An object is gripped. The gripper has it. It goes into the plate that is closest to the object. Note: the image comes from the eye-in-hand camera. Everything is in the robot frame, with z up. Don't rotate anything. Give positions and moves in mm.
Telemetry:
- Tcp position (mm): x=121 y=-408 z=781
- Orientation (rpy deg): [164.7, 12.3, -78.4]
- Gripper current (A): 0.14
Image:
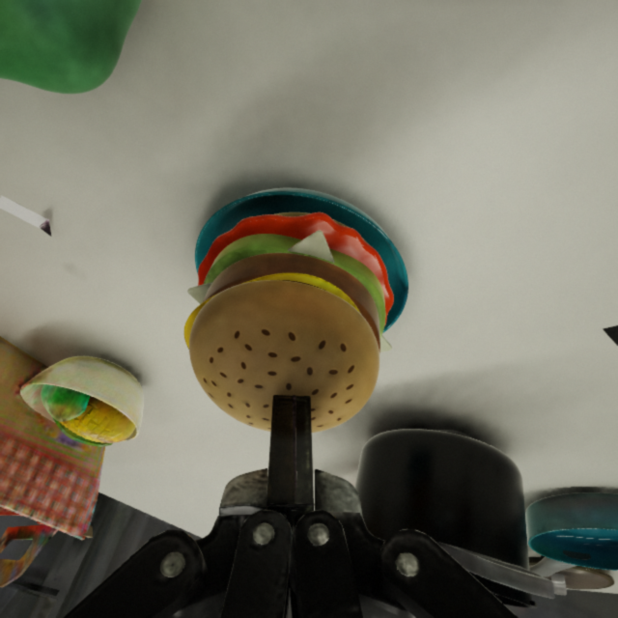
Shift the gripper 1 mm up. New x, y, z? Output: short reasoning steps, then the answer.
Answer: Now at x=121 y=-408 z=781
Move by x=0 y=0 z=1
x: 121 + 0 = 121
y: -408 + 0 = -408
z: 781 + 1 = 782
So: x=121 y=-408 z=782

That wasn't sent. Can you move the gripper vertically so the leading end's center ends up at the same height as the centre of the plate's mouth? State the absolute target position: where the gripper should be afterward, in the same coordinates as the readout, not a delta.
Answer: x=121 y=-408 z=774
